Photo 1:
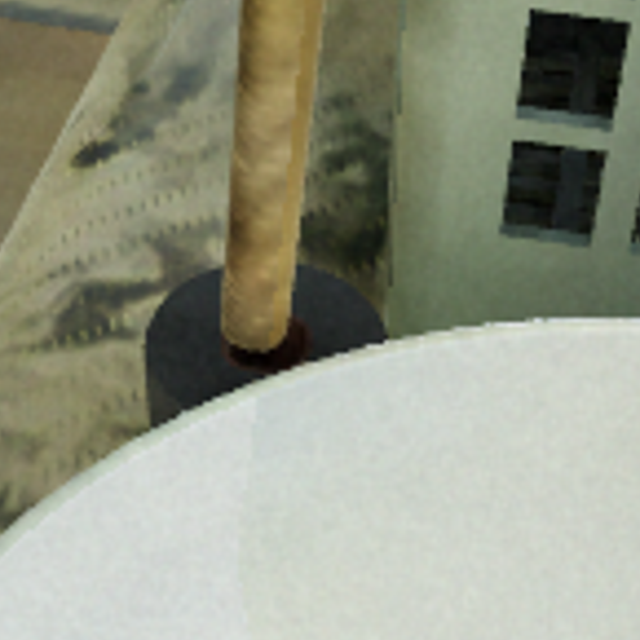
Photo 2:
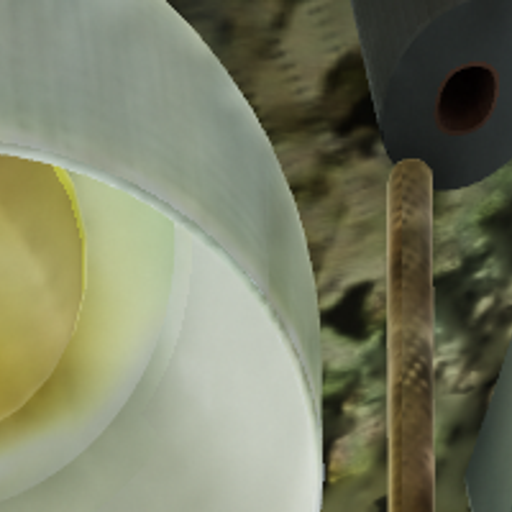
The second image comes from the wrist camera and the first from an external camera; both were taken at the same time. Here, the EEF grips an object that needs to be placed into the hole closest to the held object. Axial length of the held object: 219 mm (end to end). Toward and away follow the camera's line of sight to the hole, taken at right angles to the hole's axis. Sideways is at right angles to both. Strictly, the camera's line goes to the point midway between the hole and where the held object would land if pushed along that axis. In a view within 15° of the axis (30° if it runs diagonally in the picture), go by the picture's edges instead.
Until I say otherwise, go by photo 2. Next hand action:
Tilt the object's tail end 11.2° right, pivoting on its leading end. Move the object 8.2 mm right and 3.7 mm farther from the camera. Then push it straight in.
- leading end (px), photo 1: [253, 327]
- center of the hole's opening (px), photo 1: [266, 341]
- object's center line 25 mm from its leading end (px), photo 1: [274, 102]
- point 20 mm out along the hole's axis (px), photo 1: [266, 150]
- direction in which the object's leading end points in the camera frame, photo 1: [-0.11, 0.46, 0.88]
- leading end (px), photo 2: [409, 176]
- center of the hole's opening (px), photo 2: [466, 99]
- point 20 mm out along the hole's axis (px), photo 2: [500, 240]
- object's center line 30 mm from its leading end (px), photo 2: [410, 414]
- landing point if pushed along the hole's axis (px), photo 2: [393, 106]
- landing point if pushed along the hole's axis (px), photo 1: [254, 417]
